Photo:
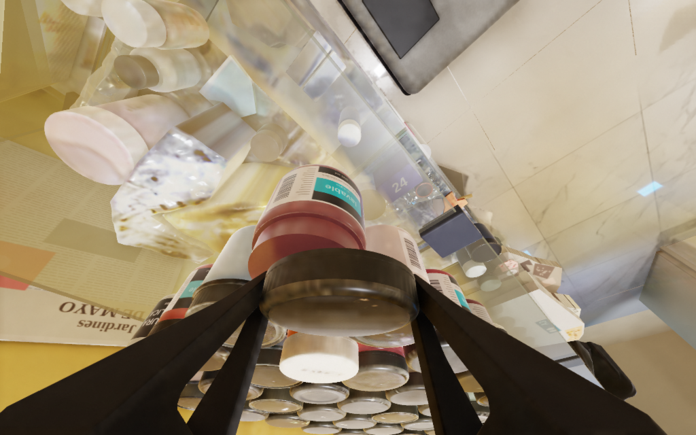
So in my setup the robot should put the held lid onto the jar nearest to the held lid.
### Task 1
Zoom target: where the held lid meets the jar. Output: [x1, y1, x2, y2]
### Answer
[150, 30, 530, 410]
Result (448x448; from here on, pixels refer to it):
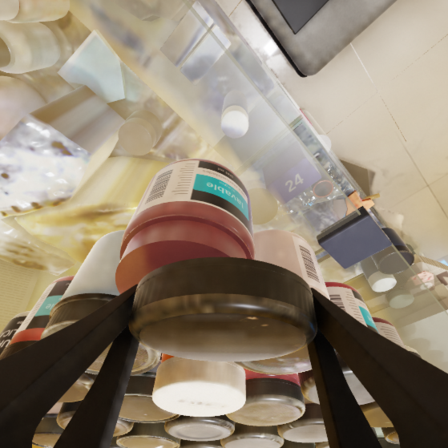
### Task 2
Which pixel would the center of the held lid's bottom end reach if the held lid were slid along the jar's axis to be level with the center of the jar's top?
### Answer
(225, 278)
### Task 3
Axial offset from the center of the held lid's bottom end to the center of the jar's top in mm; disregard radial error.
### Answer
13 mm
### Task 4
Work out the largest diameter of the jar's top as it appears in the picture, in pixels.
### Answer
135 px
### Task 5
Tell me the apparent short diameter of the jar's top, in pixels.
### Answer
84 px
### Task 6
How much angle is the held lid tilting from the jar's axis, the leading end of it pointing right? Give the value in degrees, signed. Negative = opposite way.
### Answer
-1
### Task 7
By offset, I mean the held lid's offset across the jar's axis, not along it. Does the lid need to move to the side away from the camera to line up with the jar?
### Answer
Yes
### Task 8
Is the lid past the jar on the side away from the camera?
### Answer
No
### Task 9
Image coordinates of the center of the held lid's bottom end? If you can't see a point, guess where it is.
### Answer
(224, 302)
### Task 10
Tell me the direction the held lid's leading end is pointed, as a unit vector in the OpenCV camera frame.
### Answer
[0.01, -0.77, 0.64]
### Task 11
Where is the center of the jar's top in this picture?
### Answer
(183, 289)
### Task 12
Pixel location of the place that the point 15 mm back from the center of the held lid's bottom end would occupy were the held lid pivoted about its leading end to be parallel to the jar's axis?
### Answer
(223, 338)
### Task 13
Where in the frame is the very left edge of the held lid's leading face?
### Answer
(137, 296)
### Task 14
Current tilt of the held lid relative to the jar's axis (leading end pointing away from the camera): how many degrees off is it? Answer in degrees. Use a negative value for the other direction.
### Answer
-12
